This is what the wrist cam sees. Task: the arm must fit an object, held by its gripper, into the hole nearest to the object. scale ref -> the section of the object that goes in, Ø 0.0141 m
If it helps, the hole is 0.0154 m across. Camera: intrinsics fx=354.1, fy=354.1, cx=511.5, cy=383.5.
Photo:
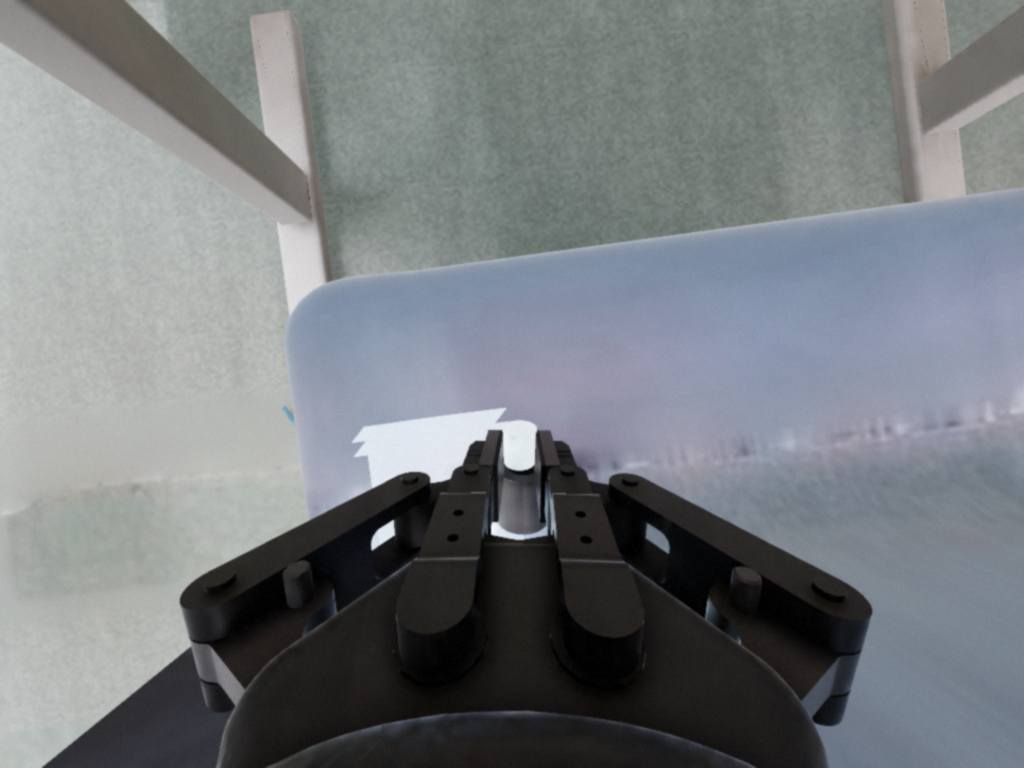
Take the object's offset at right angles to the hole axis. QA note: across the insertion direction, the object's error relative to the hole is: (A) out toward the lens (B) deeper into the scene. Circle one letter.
A

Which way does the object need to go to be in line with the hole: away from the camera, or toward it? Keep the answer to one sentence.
It needs to go away from the camera.

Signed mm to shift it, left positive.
-2 mm
